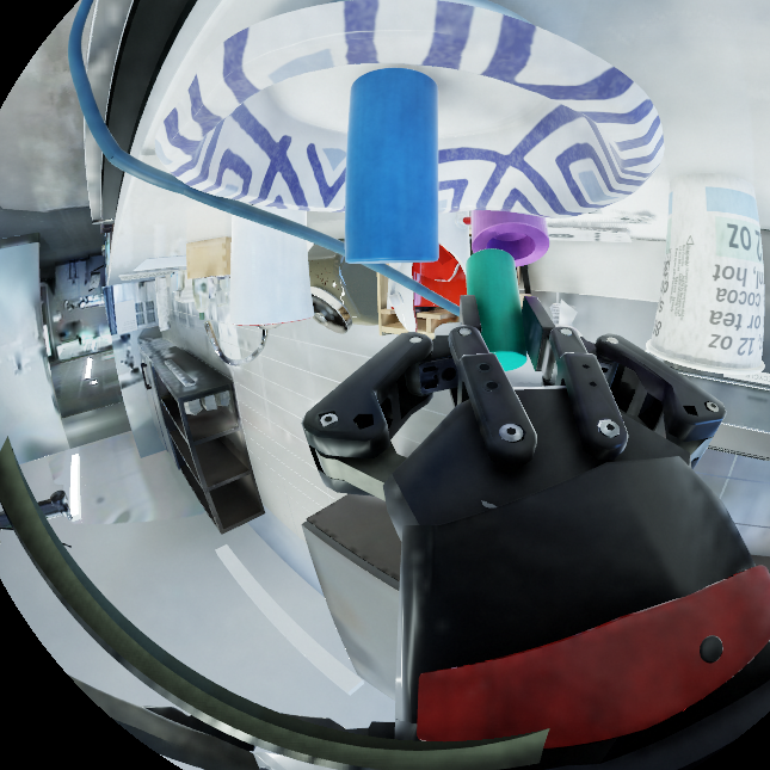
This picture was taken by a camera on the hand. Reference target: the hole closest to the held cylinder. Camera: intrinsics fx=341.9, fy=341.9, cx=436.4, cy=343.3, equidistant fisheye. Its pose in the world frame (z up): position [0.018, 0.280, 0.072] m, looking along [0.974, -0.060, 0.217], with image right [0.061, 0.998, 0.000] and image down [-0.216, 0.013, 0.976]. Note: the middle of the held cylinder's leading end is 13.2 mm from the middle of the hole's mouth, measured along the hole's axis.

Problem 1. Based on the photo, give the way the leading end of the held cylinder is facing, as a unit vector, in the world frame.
[0.60, -0.04, -0.80]

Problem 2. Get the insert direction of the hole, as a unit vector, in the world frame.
[0.51, 0.01, -0.86]

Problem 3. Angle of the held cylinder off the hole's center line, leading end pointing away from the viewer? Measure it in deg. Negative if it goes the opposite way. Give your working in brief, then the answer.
If it were straight, the held cylinder would be seen about 58° from end-on
It's seen about 53° from end-on
Its back end leans 58 - 53 = 5° toward the viewer, so its leading end points away from the viewer
Answer: +5

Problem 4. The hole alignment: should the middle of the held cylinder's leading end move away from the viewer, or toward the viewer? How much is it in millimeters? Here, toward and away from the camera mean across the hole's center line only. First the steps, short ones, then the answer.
Leading end at [490, 263], hole at [510, 247]
Gap along the axis ≈ 13.2 mm
Pushed straight in, it lands at [489, 244]
Its miss has a component of 3.5 px toward the viewer
Scale that way ≈ 0.95 px/mm
Offset = 3.5 / 0.95 = 3.7 mm
Answer: Away, 3.7 mm

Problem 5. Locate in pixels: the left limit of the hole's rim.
[486, 248]

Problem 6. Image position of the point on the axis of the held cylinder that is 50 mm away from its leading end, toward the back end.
[497, 343]

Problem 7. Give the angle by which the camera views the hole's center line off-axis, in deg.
56°

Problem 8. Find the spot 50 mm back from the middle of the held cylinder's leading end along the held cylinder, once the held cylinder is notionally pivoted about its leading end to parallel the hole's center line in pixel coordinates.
[492, 347]
